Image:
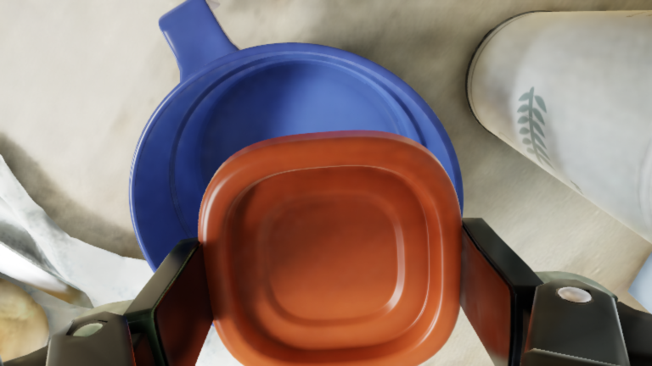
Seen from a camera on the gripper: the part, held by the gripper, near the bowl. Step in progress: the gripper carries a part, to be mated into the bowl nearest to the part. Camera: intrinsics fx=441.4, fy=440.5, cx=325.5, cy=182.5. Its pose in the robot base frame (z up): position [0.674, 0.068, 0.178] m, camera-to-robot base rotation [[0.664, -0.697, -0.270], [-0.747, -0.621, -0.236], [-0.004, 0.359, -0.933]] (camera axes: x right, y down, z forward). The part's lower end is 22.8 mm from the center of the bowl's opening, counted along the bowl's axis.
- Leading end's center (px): (332, 256)
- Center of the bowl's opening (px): (296, 216)
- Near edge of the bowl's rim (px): (305, 50)
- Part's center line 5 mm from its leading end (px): (332, 263)
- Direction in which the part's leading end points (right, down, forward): [0.01, -0.25, 0.97]
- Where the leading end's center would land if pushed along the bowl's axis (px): (331, 219)

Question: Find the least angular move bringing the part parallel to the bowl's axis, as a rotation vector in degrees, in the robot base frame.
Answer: [5, -5, 0]

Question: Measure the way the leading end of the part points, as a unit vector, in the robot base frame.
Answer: [-0.09, -0.08, -0.99]

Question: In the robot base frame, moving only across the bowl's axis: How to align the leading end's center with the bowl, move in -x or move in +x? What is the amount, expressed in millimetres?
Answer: 7 mm -x

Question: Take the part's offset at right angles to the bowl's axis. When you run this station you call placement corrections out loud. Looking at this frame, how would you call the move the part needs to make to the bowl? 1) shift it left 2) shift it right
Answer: 1

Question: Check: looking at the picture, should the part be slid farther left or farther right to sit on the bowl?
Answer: Farther left

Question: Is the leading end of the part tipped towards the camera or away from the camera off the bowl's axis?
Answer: Away
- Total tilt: 6.7 degrees
